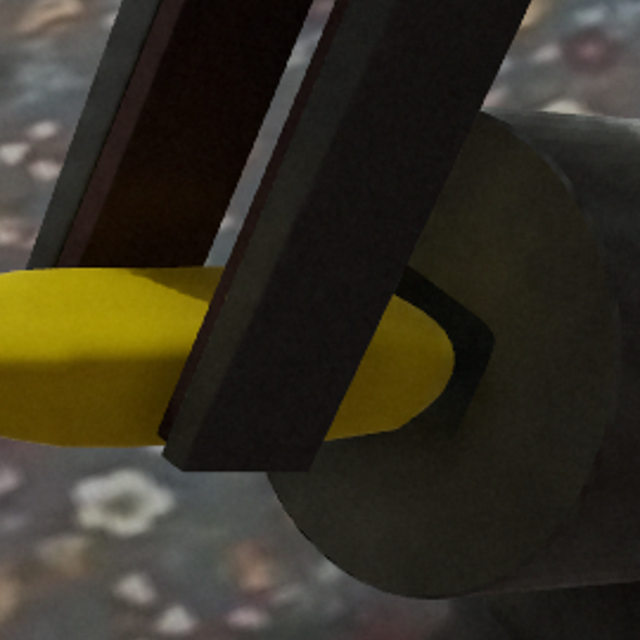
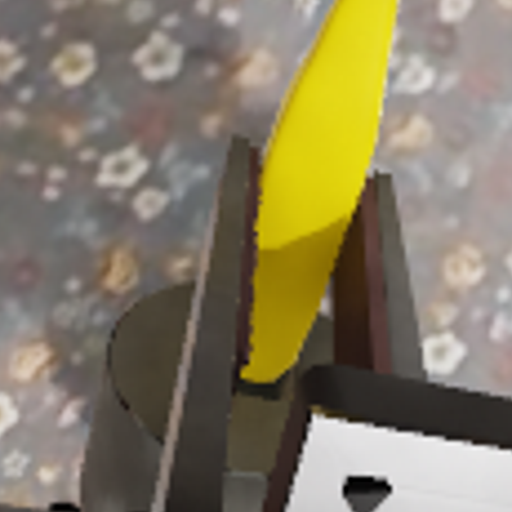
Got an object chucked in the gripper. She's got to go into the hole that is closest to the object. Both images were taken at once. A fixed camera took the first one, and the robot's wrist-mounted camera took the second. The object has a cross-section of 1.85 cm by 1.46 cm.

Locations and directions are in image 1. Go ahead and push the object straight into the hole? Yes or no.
Yes. It's lined up and straight, so push it straight in.
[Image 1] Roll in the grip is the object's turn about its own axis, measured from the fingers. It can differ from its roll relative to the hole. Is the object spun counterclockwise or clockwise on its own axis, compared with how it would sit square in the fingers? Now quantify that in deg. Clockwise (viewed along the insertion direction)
4° clockwise
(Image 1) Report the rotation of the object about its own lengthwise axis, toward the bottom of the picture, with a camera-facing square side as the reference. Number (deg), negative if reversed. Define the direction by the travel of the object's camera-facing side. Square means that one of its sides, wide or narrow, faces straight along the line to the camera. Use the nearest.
33
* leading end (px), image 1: (412, 352)
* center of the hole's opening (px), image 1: (418, 350)
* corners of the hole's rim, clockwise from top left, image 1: (389, 250), (501, 334), (447, 451), (338, 365)
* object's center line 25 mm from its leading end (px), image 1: (267, 354)
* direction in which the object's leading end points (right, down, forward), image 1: [0.66, 0.02, 0.75]
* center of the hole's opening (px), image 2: (248, 368)
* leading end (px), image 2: (249, 363)
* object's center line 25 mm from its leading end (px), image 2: (279, 274)
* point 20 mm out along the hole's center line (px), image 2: (272, 298)
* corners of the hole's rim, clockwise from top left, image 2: (206, 334), (295, 353), (292, 404), (198, 384)
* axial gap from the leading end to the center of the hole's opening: 1.3 mm
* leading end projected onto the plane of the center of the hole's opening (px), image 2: (247, 368)
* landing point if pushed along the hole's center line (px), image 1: (419, 352)
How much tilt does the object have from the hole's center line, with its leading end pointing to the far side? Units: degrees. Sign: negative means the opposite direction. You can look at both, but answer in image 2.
0
